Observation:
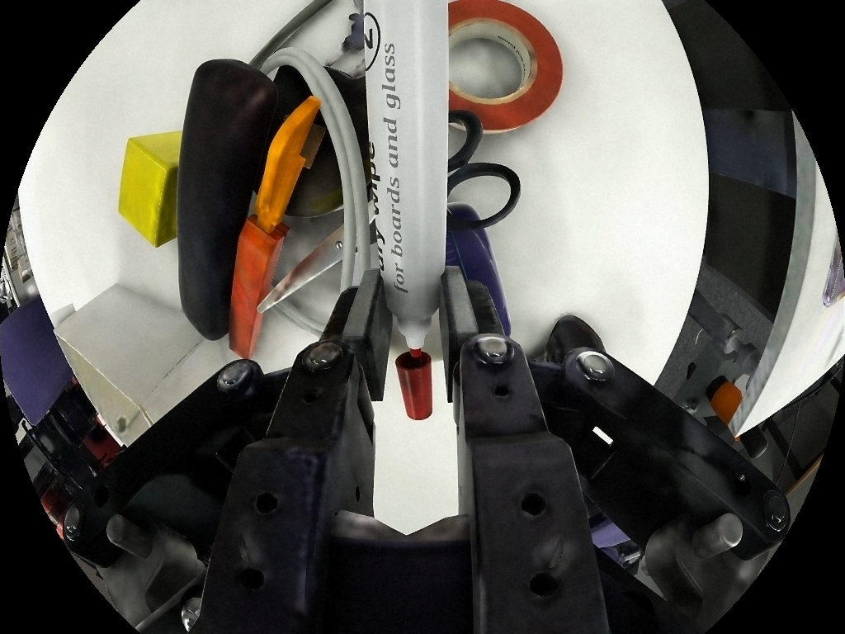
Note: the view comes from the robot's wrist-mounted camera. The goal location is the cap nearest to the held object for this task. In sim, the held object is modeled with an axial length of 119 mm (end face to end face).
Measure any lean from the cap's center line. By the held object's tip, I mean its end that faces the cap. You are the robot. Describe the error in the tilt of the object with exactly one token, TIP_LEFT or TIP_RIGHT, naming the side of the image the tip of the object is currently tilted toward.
TIP_LEFT
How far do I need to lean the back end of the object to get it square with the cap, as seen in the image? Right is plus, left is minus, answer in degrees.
-3°
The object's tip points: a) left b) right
a
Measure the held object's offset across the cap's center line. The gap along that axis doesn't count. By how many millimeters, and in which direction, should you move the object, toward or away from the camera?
7.4 mm away from the camera
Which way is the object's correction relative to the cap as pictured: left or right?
Left
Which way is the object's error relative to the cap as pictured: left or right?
Right
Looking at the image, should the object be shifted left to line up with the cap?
Yes
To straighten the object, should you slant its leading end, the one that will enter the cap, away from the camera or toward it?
toward
